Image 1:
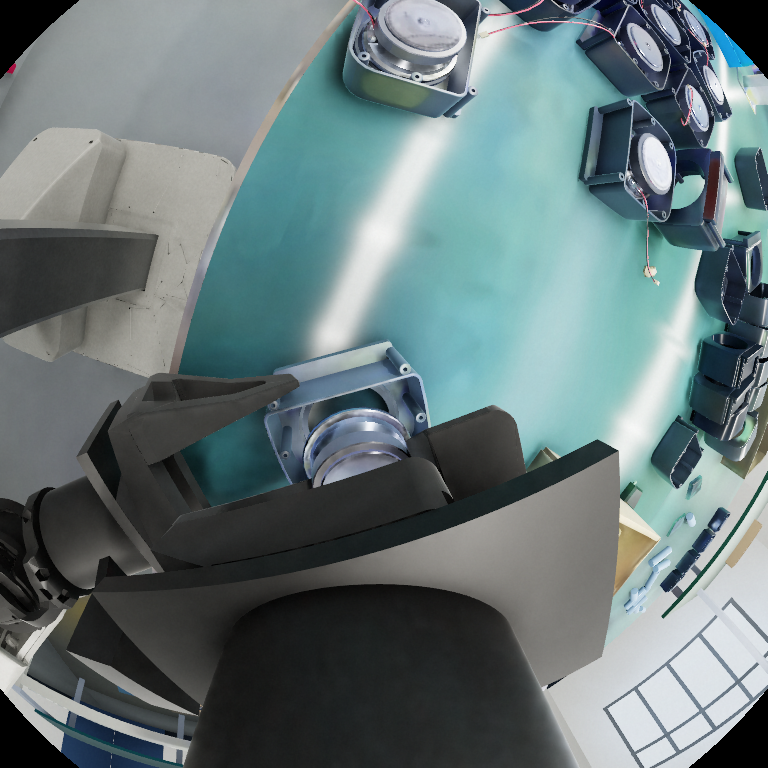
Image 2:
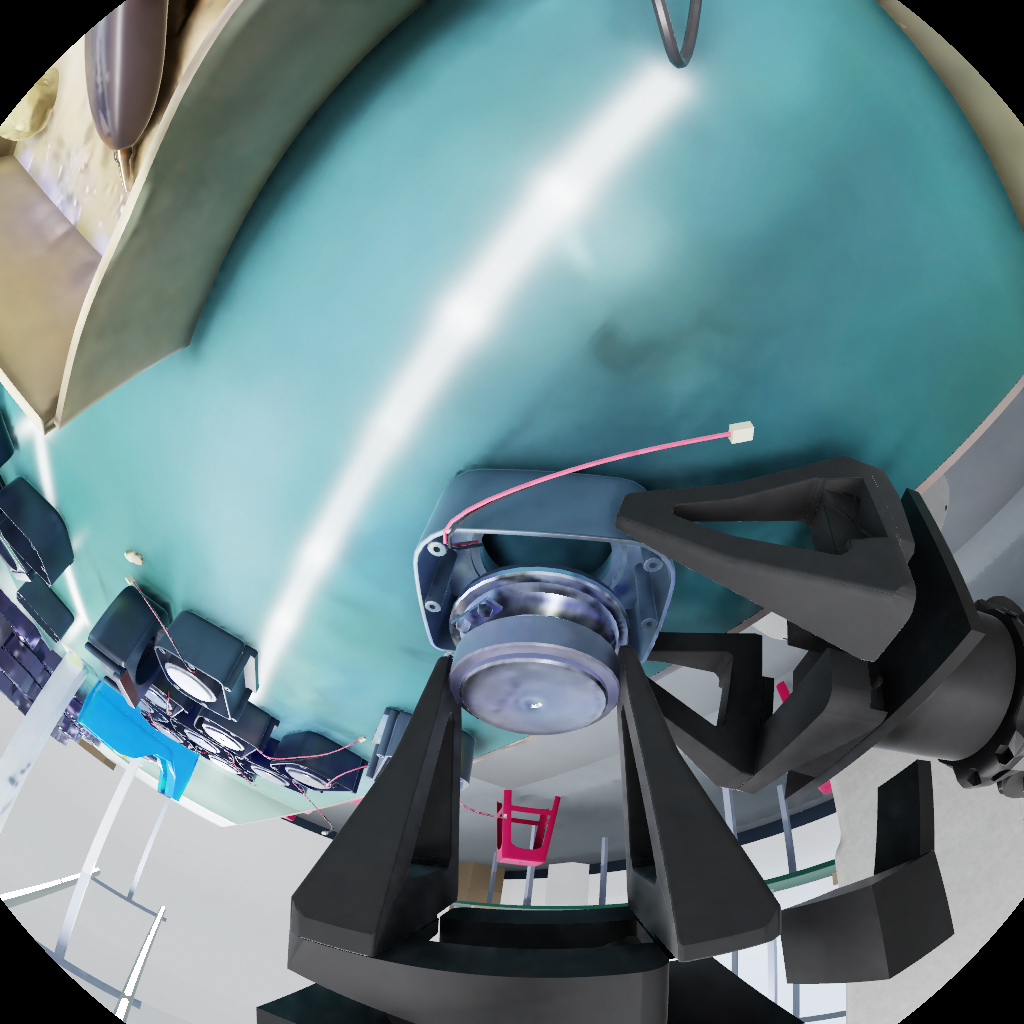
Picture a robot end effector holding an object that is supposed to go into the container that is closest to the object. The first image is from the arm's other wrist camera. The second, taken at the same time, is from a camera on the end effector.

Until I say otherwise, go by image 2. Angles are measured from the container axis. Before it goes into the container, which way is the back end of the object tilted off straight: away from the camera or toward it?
The back end is tilted 2° toward the camera.
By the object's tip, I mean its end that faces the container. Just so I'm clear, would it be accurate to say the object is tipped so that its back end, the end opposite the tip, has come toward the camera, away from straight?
Yes
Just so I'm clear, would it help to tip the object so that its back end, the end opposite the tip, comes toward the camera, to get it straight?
No
